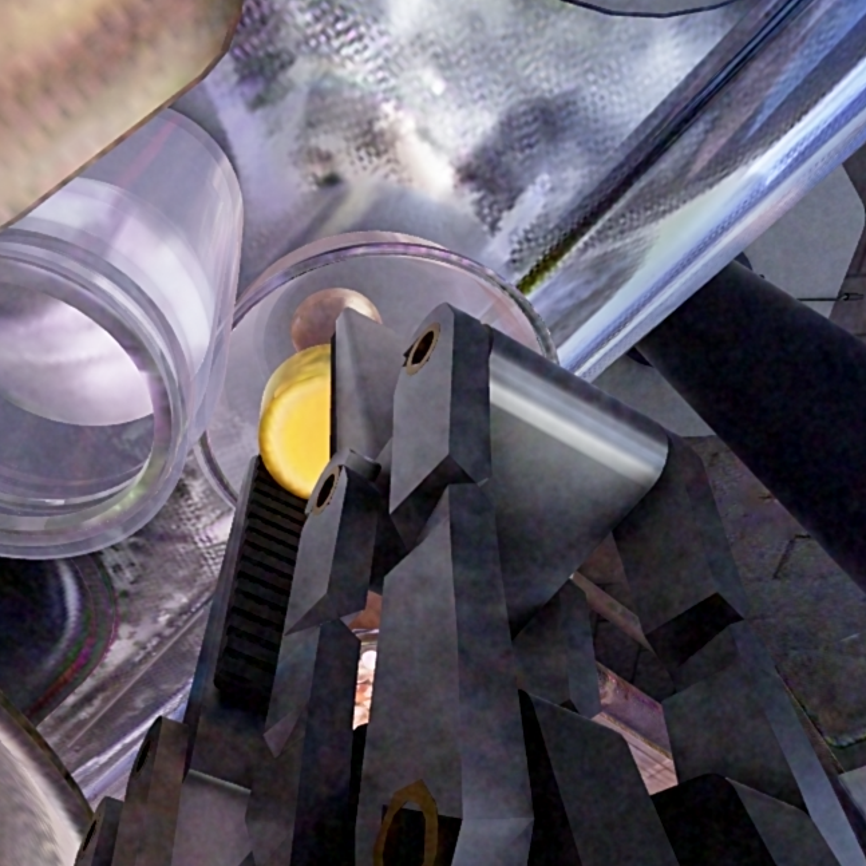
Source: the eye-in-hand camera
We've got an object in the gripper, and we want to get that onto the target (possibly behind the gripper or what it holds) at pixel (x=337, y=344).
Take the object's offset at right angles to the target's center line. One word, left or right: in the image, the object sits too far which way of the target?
left
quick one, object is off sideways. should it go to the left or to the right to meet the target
to the right
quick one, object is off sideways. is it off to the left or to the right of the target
to the left
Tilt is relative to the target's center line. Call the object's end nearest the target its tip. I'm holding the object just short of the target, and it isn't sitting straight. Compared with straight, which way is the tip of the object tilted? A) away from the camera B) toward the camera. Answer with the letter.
A
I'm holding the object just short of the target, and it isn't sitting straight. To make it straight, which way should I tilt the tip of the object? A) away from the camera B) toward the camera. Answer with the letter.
B
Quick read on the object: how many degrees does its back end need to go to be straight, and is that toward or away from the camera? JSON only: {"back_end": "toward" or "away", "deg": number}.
{"back_end": "away", "deg": 3}
